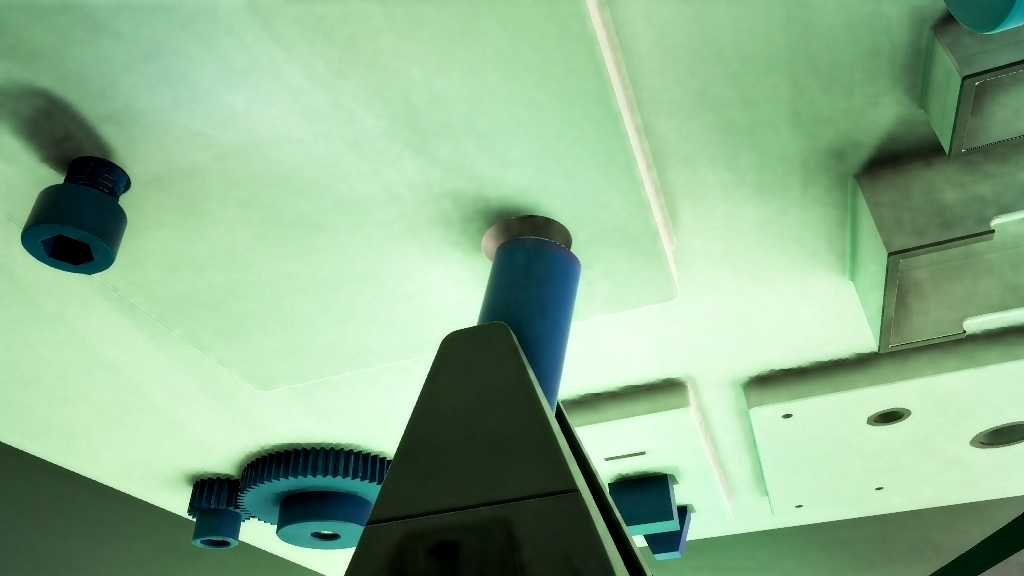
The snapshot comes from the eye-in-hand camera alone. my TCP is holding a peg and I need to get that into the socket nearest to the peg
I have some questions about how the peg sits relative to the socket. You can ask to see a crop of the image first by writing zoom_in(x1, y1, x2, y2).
zoom_in(410, 100, 650, 340)
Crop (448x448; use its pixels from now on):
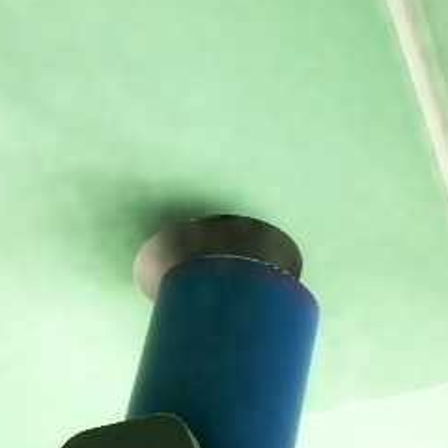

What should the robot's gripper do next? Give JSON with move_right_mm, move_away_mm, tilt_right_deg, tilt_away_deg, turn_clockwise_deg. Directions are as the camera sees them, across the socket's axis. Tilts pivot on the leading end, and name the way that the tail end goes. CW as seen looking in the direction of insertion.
{"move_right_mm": -1.9, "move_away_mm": 1.7, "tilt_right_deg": 14, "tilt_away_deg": -4, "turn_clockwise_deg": 0}
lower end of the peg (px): (239, 299)
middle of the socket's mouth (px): (218, 270)
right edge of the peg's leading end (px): (321, 310)
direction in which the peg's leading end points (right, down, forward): [0.20, -0.85, 0.49]
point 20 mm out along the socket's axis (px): (228, 439)
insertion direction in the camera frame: [-0.04, -0.82, 0.58]
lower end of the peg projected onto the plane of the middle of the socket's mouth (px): (236, 258)
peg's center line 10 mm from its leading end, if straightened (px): (245, 384)
